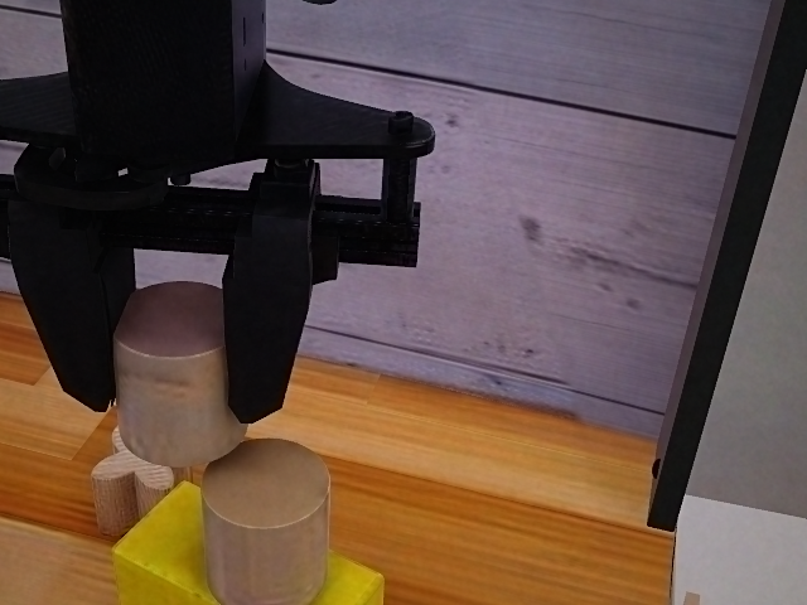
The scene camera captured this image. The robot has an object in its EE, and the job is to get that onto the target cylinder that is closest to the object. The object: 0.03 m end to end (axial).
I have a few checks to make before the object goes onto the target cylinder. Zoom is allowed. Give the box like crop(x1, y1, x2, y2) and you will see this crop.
crop(0, 140, 430, 570)
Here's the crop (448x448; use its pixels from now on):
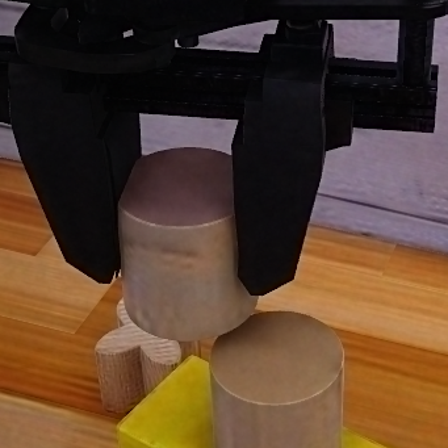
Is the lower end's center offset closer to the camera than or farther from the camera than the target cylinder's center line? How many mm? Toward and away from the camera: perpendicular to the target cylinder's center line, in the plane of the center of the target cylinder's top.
16.3 mm farther
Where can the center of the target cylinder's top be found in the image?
(277,354)
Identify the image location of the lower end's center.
(192,297)
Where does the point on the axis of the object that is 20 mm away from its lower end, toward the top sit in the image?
(187,225)
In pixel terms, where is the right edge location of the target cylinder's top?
(344,349)
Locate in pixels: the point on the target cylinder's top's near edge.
(281,404)
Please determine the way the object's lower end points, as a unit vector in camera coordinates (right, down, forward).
[-0.06, 0.82, 0.56]
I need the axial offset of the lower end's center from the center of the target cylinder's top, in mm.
3.1
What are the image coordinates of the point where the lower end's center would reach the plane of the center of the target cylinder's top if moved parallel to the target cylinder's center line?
(193,308)
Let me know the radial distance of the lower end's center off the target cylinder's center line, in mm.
24.0
